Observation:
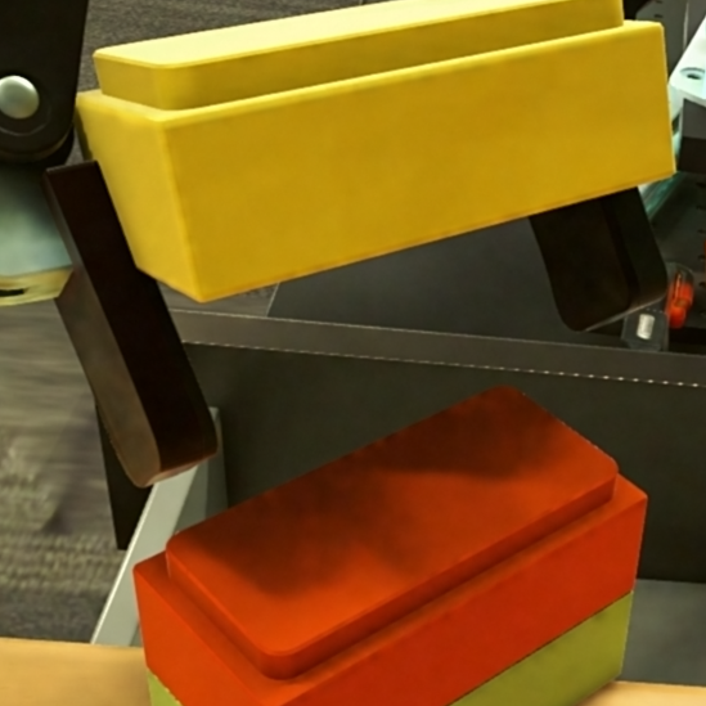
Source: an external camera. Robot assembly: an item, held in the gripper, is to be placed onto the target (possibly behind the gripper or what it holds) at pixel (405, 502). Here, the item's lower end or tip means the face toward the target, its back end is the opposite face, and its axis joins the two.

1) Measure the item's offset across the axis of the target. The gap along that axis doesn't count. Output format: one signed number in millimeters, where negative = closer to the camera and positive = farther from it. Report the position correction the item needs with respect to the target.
-11.6
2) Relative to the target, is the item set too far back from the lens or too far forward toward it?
Too far back from the lens, 11.6 mm.
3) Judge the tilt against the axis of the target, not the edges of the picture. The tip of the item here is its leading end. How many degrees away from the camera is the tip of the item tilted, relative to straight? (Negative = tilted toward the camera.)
-17°
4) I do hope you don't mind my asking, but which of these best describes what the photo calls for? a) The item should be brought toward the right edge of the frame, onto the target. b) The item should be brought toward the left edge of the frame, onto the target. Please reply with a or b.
a
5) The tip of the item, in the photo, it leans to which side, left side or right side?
right
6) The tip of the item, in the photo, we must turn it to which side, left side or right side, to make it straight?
left
